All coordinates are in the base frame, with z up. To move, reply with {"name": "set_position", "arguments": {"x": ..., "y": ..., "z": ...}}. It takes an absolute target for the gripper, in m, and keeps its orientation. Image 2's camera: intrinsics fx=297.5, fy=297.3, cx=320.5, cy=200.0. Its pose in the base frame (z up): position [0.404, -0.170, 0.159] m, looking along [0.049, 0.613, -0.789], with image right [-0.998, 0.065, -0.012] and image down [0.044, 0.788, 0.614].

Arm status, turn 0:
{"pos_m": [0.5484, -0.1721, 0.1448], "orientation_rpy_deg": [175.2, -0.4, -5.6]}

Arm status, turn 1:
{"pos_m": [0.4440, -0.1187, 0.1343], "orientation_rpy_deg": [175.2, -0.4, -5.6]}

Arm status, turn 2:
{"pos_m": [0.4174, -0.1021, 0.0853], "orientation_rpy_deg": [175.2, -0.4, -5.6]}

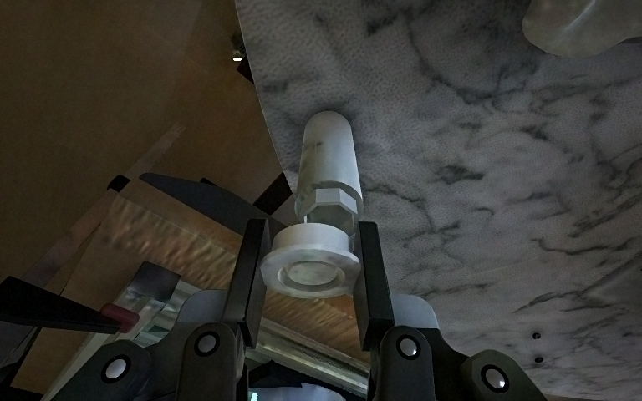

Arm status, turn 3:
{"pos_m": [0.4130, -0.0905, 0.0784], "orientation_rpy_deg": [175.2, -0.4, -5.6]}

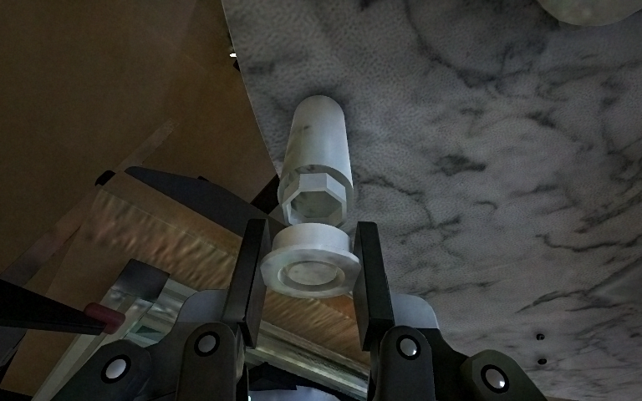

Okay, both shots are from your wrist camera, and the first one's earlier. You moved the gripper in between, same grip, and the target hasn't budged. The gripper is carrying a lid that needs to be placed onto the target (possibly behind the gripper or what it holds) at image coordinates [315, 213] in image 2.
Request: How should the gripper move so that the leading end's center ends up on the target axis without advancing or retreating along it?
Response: {"name": "set_position", "arguments": {"x": 0.4113, "y": -0.1027, "z": 0.0784}}

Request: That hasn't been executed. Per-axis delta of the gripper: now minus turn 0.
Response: [-0.1354, 0.0816, -0.0664]

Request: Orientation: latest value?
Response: [175.2, -0.4, -5.6]
